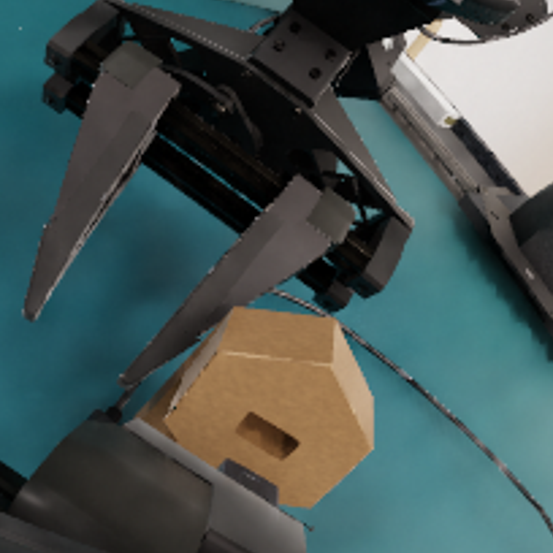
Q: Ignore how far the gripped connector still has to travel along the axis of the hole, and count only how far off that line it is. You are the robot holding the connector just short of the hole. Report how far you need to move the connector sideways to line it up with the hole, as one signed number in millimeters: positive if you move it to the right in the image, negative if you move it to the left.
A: +3 mm
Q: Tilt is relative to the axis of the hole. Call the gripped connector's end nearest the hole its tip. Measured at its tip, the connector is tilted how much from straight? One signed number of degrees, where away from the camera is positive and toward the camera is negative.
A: +7.8°
